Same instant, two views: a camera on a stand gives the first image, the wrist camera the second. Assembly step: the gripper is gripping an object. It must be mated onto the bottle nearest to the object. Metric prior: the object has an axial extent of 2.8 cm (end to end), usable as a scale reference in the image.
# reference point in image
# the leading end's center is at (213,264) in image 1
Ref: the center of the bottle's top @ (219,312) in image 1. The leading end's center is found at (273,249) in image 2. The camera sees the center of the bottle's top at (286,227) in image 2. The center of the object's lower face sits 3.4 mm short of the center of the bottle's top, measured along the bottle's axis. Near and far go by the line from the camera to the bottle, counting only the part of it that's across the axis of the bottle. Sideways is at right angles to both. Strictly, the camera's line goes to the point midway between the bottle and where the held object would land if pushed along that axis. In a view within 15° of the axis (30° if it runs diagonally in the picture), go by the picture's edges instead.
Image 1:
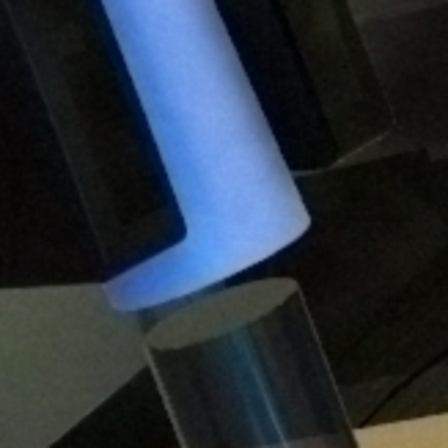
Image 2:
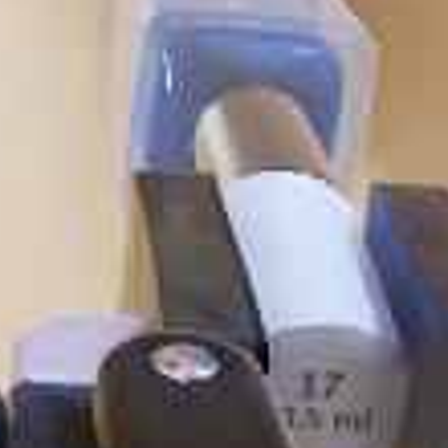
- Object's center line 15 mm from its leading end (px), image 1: (139,96)
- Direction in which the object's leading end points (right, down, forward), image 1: [0.37, 0.92, 0.14]
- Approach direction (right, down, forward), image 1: [0.31, 0.93, 0.20]
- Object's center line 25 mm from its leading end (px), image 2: (313,388)
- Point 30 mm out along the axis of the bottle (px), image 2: (341,365)
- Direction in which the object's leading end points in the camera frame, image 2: [0.04, -0.42, 0.91]
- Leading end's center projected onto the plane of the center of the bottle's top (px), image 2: (268,236)
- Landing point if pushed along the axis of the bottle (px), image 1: (227,303)
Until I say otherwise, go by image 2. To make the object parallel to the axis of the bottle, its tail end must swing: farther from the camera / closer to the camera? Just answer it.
Closer
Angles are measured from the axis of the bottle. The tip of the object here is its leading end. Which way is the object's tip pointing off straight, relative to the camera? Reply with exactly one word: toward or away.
toward
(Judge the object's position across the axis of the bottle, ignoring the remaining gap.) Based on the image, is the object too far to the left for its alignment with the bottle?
Yes
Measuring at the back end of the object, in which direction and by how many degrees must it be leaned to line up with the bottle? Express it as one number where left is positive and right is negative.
-2°
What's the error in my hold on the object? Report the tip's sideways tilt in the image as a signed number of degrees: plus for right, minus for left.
2°
